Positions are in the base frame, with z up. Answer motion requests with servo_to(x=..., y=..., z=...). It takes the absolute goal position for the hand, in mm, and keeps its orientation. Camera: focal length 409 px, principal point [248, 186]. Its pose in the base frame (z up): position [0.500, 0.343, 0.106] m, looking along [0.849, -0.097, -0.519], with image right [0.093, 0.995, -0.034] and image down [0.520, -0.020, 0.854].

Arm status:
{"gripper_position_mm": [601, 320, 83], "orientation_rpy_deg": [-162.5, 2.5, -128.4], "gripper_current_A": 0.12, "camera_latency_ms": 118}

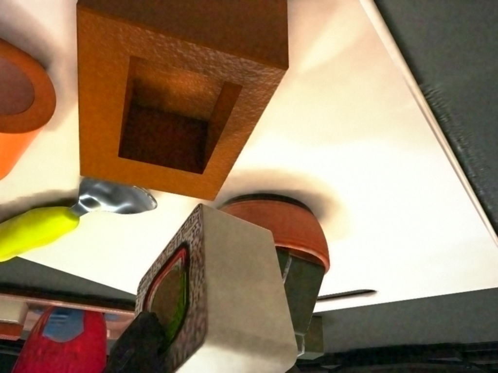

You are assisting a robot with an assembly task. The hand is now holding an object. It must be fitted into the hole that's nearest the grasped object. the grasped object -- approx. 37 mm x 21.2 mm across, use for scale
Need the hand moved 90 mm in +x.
servo_to(x=691, y=320, z=83)
